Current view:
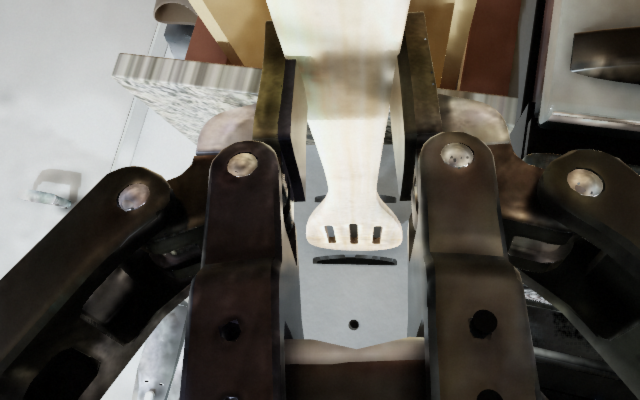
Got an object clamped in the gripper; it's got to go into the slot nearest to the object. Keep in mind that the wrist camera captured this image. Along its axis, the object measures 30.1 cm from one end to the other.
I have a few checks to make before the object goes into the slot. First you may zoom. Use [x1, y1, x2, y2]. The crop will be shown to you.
[290, 130, 440, 280]
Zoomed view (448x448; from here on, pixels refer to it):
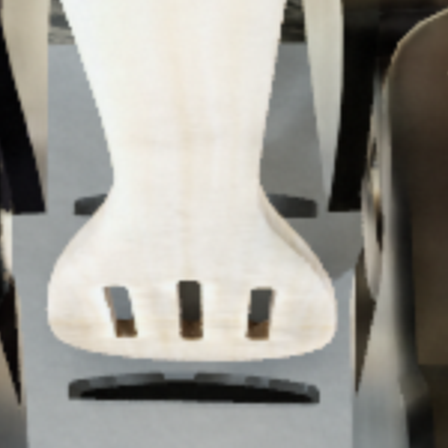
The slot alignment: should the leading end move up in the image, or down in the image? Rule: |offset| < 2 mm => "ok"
down
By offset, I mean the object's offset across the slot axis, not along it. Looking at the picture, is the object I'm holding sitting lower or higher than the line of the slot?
higher
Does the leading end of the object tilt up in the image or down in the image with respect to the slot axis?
down
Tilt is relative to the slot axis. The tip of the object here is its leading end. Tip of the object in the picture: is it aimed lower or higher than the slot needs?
lower
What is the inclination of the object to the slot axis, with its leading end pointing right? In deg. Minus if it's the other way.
-1
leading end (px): [192, 353]
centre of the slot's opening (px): [192, 386]
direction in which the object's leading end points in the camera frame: [0.08, 0.29, 0.95]
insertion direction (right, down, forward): [0.10, 0.22, 0.97]
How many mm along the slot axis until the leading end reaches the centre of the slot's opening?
Unclear when looking along the axis: roughly 0 to 13 mm. A look from the side would settle it.
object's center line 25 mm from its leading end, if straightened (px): [189, 339]
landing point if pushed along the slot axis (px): [192, 353]
